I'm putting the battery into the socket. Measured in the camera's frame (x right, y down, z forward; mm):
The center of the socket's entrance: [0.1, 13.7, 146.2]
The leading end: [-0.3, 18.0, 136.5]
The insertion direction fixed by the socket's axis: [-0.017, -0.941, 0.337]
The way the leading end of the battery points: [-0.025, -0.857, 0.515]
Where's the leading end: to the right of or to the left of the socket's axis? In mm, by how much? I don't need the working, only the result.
left, 0.5 mm
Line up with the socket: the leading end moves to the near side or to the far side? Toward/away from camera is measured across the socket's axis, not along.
far side
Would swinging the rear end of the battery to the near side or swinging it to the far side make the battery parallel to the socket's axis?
far side
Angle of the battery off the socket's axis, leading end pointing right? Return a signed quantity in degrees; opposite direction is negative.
-1
